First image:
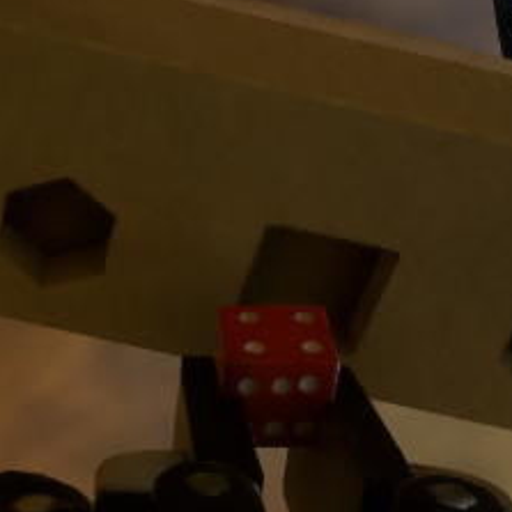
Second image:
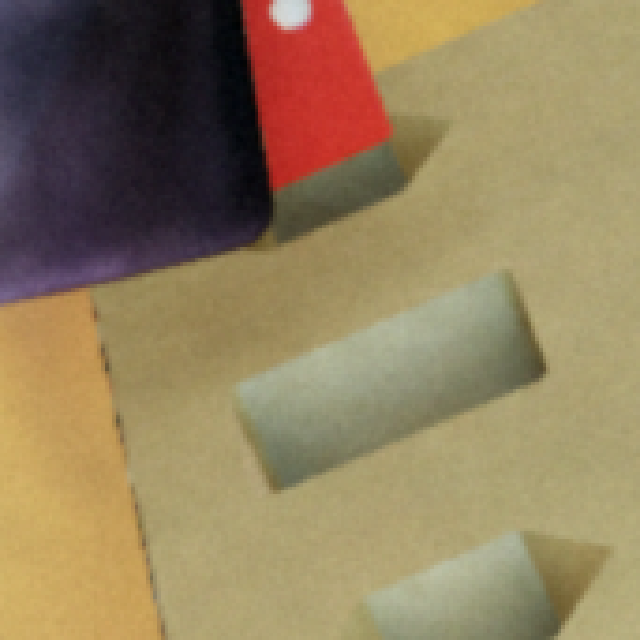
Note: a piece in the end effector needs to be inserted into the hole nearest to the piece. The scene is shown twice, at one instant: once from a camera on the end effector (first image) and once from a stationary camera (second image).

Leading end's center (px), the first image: (265, 346)
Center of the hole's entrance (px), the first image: (312, 291)
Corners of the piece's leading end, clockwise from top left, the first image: (215, 303), (323, 302), (312, 387), (209, 388)
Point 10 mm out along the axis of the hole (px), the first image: (316, 330)
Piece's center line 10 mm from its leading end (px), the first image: (275, 387)
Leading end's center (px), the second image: (258, 148)
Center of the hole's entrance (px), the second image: (384, 382)
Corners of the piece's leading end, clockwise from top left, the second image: (121, 157), (321, 66), (398, 139), (193, 233)
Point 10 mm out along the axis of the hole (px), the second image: (321, 245)
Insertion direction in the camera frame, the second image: [0.37, 0.83, 0.41]
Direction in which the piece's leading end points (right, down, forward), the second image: [0.29, 0.82, 0.49]
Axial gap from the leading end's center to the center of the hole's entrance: 14.9 mm
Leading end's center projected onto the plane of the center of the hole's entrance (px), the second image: (352, 351)
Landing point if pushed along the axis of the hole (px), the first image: (262, 288)

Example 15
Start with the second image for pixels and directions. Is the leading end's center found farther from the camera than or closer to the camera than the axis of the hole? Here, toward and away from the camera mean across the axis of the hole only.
Farther

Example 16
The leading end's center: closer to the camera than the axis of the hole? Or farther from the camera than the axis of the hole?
Farther

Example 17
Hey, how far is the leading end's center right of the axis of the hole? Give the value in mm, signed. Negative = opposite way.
-1.0

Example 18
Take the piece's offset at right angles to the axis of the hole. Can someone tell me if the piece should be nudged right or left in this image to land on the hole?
It should be nudged right.

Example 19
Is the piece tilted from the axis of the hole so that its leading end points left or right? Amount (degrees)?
4.4 deg left

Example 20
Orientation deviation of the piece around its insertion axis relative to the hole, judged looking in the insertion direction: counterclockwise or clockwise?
counterclockwise

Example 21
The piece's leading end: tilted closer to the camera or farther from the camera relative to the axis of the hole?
Farther

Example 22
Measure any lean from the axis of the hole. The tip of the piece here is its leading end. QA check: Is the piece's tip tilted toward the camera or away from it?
The tip is tilted 5.3° away from the camera.

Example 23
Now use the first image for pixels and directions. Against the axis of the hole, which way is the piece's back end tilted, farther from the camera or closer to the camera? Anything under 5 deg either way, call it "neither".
neither

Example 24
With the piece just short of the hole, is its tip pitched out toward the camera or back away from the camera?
Back away from the camera
